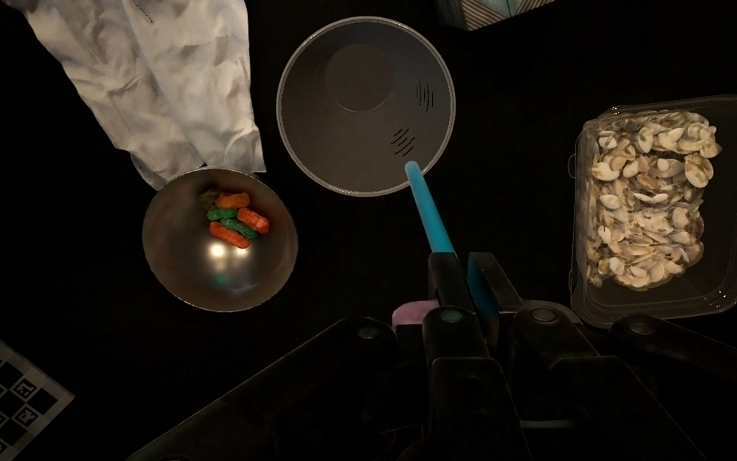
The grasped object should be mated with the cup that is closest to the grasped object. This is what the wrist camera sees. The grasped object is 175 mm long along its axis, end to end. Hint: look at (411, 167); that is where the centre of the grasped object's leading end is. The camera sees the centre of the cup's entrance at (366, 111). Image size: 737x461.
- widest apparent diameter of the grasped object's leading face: 14 px
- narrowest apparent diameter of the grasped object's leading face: 13 px
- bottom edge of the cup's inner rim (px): (366, 193)
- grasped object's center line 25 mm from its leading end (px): (416, 180)
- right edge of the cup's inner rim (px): (451, 111)
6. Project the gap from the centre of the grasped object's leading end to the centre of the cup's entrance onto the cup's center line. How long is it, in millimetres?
Unclear from nearly end-on: roughly 4 to 37 mm. A side view would settle it.
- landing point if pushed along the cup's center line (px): (406, 154)
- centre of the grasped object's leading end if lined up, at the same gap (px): (368, 120)
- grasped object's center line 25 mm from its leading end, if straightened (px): (416, 179)
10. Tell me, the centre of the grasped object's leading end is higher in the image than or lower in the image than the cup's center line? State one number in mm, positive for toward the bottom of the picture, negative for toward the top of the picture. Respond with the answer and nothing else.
23.9
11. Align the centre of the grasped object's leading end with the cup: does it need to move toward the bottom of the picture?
no
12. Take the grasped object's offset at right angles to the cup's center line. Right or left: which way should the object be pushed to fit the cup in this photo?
It should be pushed to the left.
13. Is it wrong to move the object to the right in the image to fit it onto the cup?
Yes
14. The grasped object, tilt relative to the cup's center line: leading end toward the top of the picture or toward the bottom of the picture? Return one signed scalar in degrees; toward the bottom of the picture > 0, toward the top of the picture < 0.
-1
